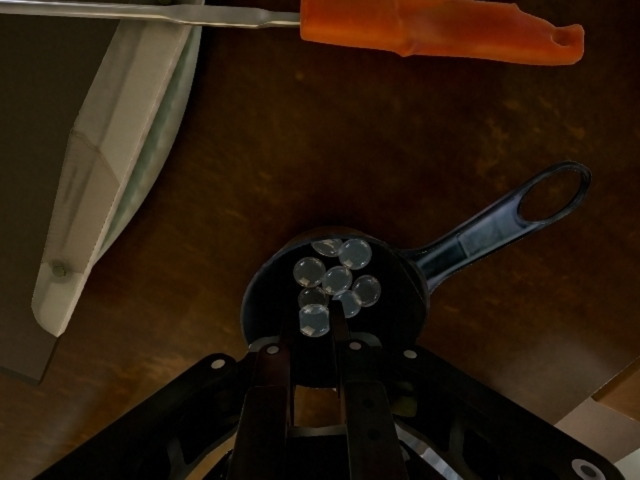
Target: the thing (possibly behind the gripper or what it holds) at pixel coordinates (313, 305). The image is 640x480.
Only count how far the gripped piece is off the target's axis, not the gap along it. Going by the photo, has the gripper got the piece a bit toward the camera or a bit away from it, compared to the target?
A bit toward the camera, 4.8 mm.
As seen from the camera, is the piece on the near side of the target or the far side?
near
